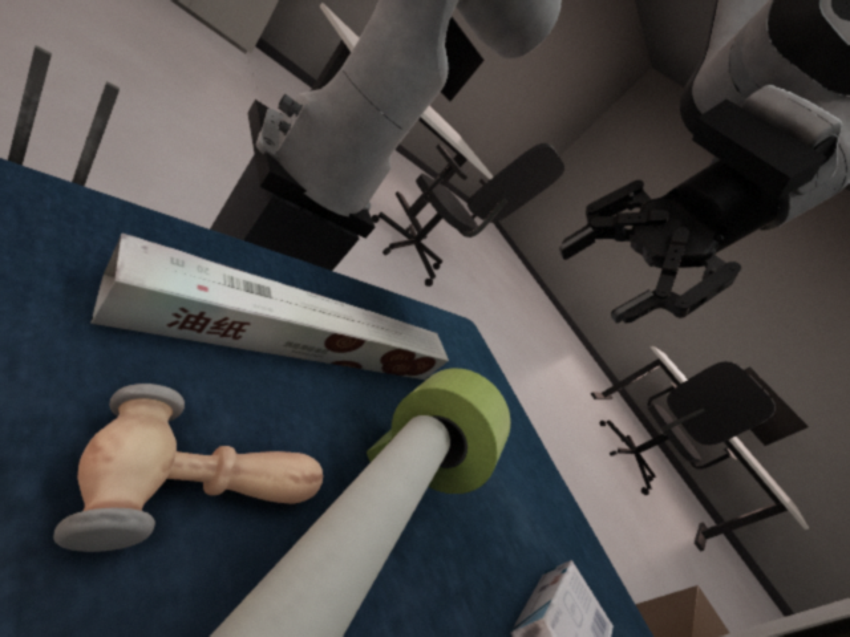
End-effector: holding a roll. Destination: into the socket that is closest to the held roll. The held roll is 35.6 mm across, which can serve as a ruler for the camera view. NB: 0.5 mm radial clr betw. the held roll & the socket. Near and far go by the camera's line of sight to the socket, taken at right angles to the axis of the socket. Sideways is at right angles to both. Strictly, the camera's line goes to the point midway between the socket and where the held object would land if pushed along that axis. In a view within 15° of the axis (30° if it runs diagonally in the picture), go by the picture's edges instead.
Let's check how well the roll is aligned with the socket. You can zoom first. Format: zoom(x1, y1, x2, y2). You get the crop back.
zoom(280, 340, 490, 550)
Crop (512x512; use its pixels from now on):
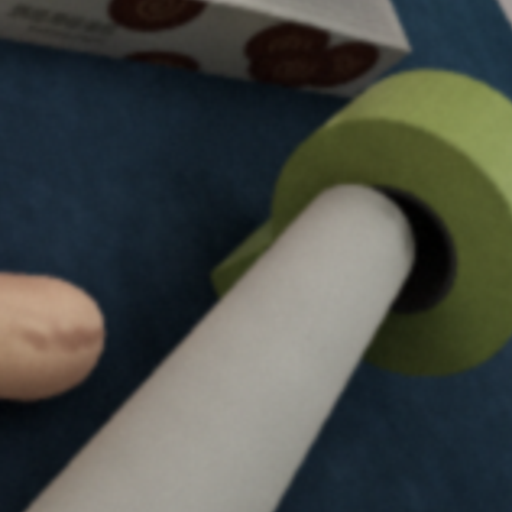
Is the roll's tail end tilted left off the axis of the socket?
No
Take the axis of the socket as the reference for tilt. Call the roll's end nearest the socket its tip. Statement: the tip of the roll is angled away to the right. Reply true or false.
false
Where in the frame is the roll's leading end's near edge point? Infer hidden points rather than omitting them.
(389, 199)
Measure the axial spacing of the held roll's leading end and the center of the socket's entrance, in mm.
3.1
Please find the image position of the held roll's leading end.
(357, 241)
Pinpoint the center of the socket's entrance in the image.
(391, 250)
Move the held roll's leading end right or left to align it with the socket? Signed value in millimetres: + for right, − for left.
9.6
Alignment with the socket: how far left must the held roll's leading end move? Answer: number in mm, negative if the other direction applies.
-9.6
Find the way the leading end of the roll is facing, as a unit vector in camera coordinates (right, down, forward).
[0.32, -0.13, 0.94]
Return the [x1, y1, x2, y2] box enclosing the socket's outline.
[336, 192, 449, 306]
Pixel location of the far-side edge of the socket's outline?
(360, 288)
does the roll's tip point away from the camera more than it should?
yes
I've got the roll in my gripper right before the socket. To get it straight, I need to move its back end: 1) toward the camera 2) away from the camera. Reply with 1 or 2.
2
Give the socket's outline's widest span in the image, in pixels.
125
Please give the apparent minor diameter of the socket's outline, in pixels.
100
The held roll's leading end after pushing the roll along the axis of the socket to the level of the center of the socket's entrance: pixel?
(361, 236)
